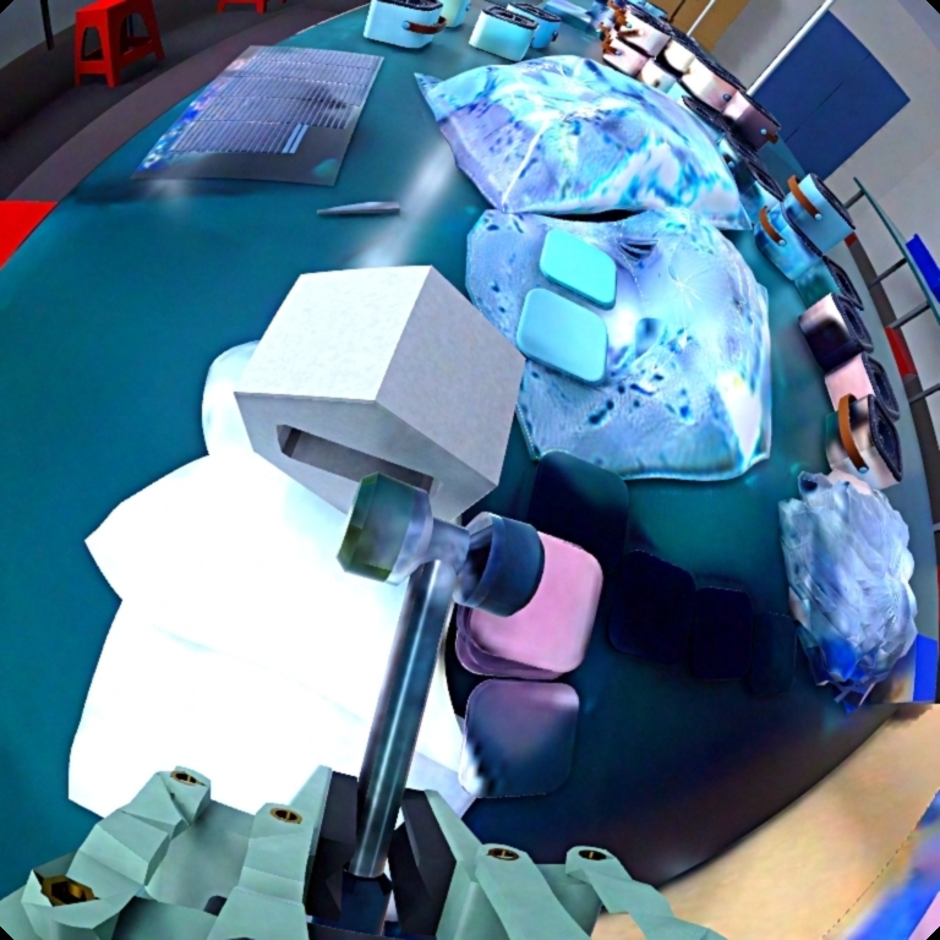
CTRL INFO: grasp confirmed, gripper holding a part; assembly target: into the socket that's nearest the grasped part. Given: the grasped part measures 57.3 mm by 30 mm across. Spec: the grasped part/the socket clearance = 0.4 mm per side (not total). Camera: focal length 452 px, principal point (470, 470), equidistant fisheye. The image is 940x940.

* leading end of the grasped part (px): (453, 500)
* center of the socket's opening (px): (356, 467)
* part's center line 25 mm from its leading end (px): (432, 580)
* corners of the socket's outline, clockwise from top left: (274, 420), (447, 481), (425, 505), (281, 454)
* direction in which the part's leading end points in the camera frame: [0.23, -0.90, 0.37]
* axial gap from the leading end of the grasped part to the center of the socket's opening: 7.0 mm
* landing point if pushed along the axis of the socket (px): (458, 479)
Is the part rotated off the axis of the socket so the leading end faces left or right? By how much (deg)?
0°
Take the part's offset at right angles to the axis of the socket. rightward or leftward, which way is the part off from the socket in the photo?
rightward
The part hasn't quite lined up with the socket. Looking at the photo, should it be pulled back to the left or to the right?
It should be pulled back to the left.
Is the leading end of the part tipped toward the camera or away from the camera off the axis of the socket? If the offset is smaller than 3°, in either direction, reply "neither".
neither
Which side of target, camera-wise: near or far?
Near.
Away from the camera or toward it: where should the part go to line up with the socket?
Away from it
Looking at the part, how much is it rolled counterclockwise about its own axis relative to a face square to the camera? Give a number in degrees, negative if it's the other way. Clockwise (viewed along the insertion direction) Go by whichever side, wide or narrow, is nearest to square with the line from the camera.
-15
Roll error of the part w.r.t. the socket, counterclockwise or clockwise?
clockwise
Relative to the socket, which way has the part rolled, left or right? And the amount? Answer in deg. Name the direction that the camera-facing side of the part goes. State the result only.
3° right
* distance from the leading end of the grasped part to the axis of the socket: 37.1 mm
